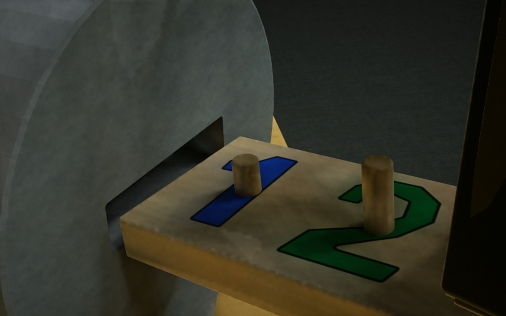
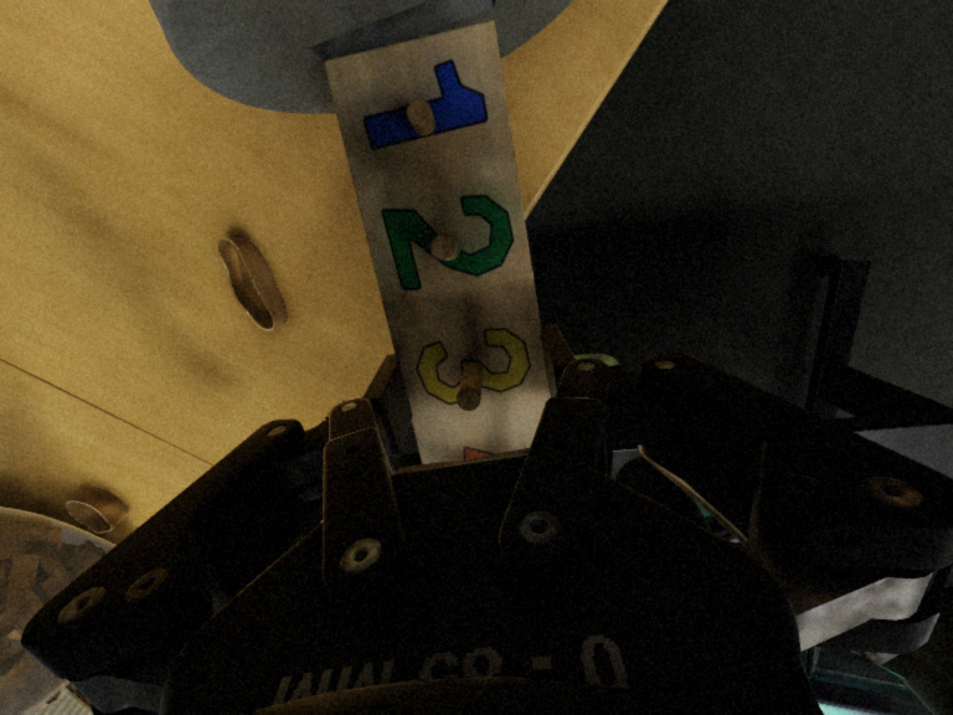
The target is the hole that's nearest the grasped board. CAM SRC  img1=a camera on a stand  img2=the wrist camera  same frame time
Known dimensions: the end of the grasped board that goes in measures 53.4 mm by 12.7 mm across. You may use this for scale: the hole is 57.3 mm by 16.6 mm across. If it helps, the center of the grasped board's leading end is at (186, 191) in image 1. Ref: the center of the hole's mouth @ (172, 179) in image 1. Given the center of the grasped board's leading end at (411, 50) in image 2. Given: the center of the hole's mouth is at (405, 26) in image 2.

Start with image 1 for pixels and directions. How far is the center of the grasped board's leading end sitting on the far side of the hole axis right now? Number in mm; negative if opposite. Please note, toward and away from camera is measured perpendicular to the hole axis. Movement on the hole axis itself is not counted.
0.7
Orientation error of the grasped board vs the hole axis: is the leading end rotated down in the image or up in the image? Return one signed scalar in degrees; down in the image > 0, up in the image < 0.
0.4
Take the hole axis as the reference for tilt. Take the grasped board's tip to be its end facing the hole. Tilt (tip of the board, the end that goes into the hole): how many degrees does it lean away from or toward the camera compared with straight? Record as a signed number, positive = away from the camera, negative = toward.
7.9°
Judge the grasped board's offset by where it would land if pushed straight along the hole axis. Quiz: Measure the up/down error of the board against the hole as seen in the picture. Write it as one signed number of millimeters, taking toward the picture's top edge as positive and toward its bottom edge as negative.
-2.0 mm
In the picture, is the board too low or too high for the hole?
It's too low in the picture.
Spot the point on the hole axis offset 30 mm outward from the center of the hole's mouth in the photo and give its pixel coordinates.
(261, 206)
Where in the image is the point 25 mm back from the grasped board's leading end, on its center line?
(256, 212)
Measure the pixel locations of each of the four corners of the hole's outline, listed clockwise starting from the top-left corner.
(104, 205), (222, 115), (224, 159), (112, 255)
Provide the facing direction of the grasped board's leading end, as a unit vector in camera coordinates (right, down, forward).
[-0.81, -0.20, 0.56]
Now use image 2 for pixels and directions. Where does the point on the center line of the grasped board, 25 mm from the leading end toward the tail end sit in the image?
(428, 136)
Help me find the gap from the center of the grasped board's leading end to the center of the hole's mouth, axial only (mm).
5.5
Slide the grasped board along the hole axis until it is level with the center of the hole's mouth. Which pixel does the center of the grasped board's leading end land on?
(404, 30)
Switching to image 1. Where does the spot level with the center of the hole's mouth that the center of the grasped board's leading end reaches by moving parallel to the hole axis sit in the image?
(171, 186)
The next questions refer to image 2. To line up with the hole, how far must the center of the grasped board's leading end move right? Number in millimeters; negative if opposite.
0.6
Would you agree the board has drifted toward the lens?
No
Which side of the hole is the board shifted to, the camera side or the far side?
The far side, 2.0 mm.
